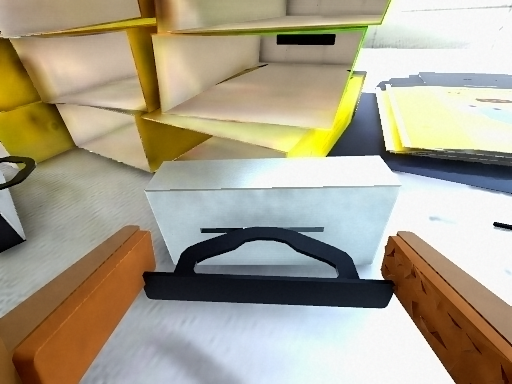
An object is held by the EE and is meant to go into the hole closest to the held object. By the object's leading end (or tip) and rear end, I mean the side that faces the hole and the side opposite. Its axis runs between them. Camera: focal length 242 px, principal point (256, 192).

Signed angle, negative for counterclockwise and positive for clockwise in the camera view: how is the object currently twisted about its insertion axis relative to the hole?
2°

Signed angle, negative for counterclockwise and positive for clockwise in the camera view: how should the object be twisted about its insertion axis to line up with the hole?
-2°

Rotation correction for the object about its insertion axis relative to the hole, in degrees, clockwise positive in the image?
-2

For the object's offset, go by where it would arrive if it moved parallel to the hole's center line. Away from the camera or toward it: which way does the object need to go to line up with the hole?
away

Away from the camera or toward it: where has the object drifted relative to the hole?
Toward it

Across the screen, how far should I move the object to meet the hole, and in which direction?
2 mm to the left

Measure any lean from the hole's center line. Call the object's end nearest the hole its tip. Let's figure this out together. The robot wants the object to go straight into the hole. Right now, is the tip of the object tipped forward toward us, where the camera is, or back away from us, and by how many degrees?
Back away from us, 5 degrees.

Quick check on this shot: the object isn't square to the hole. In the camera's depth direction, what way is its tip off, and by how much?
Away from the camera, 5°

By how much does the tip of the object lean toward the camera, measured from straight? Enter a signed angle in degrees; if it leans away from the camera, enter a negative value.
-5°
